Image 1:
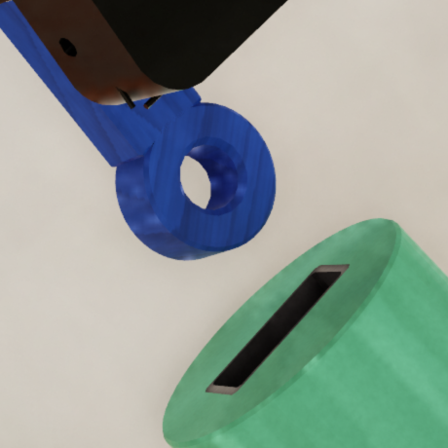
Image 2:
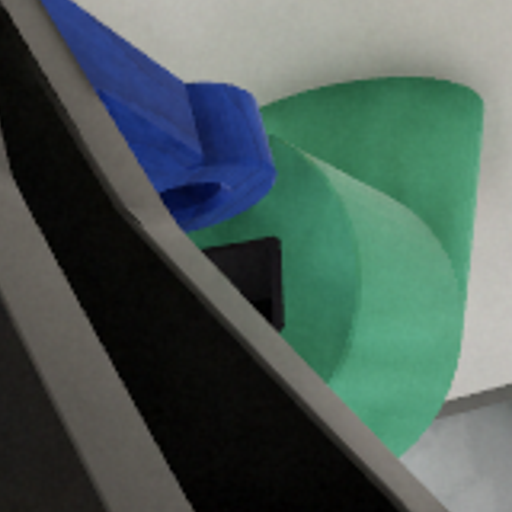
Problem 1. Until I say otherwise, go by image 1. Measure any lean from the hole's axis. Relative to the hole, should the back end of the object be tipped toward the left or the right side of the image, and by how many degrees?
Toward the left side, 5 degrees
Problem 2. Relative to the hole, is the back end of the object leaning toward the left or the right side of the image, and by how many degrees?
Toward the right side, 5 degrees
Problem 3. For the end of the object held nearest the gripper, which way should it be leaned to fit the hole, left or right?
left
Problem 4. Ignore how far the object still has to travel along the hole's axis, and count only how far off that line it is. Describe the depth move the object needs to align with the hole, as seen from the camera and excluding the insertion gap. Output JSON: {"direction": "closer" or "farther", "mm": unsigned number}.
{"direction": "closer", "mm": 13}
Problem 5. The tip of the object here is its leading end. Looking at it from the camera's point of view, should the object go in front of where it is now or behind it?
front
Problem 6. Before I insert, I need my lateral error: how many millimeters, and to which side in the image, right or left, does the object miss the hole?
5 mm, right
